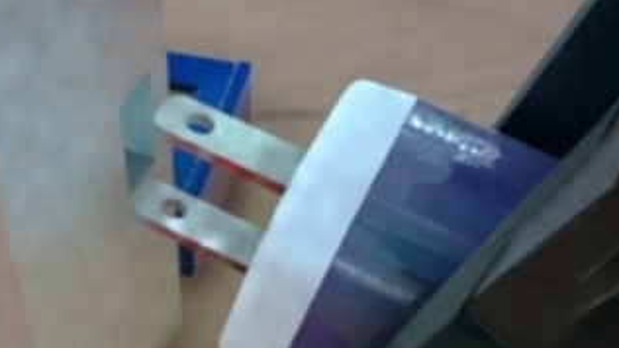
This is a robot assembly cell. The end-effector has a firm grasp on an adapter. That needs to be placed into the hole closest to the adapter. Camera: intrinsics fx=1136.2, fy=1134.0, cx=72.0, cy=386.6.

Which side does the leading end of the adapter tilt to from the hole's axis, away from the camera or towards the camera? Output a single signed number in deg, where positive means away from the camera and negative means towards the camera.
-11
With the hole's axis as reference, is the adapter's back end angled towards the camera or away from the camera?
away
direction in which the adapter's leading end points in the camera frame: [-0.88, -0.45, 0.16]
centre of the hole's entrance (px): (139, 135)
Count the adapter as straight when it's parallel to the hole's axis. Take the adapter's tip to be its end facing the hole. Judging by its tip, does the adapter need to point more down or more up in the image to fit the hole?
down
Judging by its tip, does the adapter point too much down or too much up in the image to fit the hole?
up
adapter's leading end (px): (147, 154)
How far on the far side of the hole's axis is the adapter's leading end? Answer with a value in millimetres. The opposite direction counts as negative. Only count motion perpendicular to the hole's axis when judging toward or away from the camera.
-6.1
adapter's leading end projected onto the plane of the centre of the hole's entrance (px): (114, 143)
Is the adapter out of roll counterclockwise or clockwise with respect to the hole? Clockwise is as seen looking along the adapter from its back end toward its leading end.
clockwise
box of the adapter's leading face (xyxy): [123, 89, 172, 215]
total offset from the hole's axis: 6.3 mm
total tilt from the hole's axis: 12 degrees
